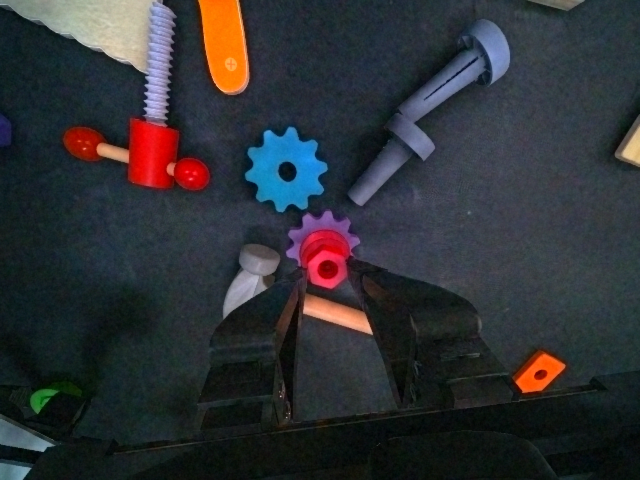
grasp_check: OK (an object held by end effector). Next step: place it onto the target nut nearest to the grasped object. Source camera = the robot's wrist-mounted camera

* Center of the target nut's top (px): (325, 254)
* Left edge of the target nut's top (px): (299, 259)
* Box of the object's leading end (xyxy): [300, 237, 351, 285]
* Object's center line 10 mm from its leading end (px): (327, 267)
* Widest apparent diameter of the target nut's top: 52 px
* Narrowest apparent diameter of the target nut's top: 48 px
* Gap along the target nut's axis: 0 mm
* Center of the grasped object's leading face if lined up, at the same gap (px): (325, 254)
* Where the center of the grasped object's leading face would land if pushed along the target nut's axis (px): (326, 262)
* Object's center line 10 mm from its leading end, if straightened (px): (327, 267)
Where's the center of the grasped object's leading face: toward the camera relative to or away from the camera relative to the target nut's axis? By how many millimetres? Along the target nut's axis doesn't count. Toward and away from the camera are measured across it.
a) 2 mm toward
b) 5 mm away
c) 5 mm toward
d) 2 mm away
b
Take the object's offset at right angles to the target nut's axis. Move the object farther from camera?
No
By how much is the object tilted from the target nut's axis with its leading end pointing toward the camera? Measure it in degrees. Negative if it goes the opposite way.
0.0
